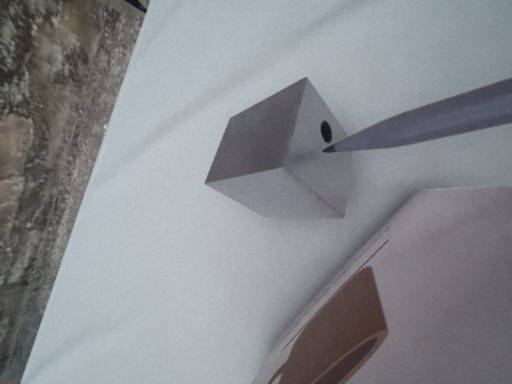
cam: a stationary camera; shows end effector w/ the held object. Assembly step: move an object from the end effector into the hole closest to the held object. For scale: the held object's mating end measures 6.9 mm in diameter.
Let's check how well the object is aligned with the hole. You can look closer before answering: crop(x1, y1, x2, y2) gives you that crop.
crop(240, 50, 440, 250)
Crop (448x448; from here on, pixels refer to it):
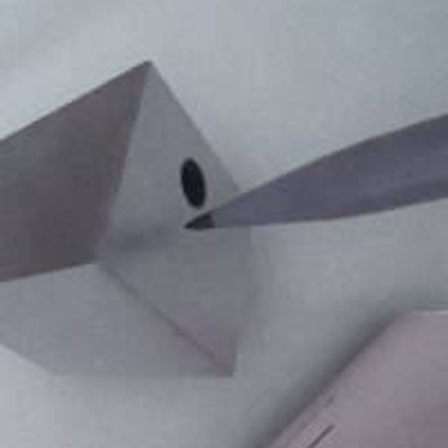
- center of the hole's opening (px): x=193, y=183
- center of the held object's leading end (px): x=185, y=226
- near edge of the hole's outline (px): x=182, y=186
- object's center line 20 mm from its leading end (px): x=338, y=186
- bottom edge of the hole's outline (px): x=199, y=208
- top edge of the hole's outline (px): x=188, y=159
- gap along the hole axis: 1 mm
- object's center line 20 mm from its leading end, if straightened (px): x=343, y=189

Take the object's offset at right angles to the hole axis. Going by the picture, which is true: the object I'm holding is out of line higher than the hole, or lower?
lower

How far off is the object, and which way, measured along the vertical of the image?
6 mm toward the bottom

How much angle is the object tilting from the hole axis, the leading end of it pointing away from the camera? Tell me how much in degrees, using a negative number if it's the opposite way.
5

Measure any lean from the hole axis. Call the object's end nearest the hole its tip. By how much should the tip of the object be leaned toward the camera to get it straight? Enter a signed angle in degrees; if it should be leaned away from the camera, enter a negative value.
5°

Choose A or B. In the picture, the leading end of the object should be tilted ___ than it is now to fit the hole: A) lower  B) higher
B

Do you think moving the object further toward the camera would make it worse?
Yes

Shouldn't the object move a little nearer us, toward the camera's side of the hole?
No
